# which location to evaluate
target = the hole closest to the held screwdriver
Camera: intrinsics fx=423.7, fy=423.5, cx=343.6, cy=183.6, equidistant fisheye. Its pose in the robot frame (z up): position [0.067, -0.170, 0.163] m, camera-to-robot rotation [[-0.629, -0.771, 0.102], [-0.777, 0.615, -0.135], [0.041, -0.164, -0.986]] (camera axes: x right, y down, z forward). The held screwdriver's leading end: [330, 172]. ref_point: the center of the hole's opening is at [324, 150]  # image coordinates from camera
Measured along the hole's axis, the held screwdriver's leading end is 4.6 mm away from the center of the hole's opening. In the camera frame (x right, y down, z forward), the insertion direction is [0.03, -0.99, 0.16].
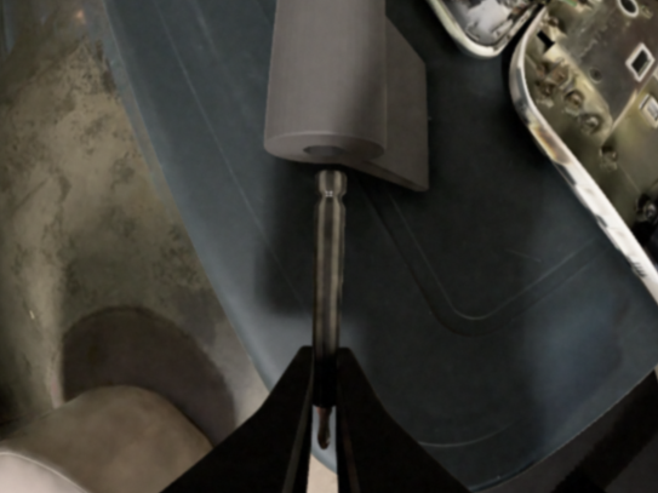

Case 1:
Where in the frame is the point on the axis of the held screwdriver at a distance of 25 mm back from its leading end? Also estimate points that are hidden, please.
[327, 270]
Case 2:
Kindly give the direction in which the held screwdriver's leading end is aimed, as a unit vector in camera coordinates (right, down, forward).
[0.03, -0.99, 0.12]
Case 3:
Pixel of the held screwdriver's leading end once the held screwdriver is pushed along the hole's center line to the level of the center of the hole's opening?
[331, 154]
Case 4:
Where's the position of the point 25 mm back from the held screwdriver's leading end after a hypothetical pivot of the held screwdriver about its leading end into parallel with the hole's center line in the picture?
[327, 271]
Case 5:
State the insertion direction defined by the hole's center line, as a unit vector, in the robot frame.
[0.76, -0.65, 0.00]
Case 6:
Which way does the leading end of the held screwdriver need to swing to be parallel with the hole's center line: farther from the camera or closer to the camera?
Farther
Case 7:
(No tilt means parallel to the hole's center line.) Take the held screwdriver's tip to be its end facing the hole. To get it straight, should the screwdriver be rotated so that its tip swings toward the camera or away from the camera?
Away from the camera
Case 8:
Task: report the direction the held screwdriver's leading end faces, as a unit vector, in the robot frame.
[0.76, -0.65, 0.04]
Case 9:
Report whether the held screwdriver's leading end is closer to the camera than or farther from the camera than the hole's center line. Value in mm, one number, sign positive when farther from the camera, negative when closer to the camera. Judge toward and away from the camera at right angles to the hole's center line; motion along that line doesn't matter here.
+4
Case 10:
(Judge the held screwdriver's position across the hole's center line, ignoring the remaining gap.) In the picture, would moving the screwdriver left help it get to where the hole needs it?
Yes
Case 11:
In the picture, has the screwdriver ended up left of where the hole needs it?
No
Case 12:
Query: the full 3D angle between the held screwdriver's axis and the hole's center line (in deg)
3
